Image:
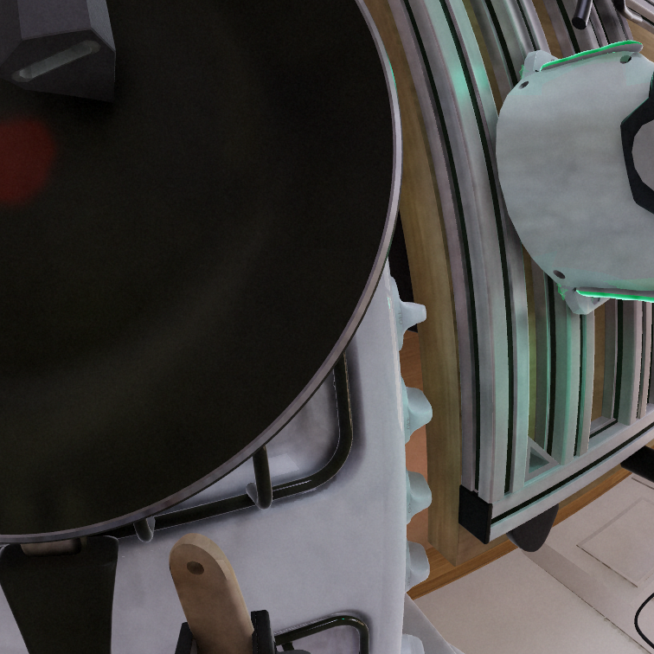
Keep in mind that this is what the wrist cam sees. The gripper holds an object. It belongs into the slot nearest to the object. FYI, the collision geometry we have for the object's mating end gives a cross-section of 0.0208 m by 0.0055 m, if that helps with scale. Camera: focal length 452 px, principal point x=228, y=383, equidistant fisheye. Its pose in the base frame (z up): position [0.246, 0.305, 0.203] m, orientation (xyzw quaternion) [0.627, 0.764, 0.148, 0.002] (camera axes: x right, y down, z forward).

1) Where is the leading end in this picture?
x=190, y=538

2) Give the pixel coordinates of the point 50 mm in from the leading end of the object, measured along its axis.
x=226, y=641

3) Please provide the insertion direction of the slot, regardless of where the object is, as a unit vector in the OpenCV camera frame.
[-0.21, -0.94, -0.27]

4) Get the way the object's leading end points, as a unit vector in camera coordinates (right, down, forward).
[-0.22, -0.94, -0.27]

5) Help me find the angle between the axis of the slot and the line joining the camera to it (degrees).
61°

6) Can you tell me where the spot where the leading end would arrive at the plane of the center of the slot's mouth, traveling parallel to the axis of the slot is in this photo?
x=71, y=47

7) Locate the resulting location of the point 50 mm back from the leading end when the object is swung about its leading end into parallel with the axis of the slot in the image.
x=224, y=642

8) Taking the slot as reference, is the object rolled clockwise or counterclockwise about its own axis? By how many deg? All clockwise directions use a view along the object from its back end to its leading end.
Counterclockwise, 10°

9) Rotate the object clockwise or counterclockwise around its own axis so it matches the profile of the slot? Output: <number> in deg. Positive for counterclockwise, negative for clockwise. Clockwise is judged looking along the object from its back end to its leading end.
-10

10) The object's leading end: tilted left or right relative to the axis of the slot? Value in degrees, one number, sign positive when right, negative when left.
-1

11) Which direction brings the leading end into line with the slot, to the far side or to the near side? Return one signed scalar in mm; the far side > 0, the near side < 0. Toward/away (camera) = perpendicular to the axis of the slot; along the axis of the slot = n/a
6

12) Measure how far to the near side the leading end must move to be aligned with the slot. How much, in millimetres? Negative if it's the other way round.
-6

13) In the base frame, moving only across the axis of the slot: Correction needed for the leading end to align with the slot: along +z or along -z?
-z

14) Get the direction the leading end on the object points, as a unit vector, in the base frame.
[-0.90, -0.43, 0.00]

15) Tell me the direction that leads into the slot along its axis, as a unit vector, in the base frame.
[-0.91, -0.42, 0.00]

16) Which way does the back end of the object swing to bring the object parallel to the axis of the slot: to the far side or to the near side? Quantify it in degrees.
0°

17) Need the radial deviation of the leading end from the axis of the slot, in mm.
8 mm
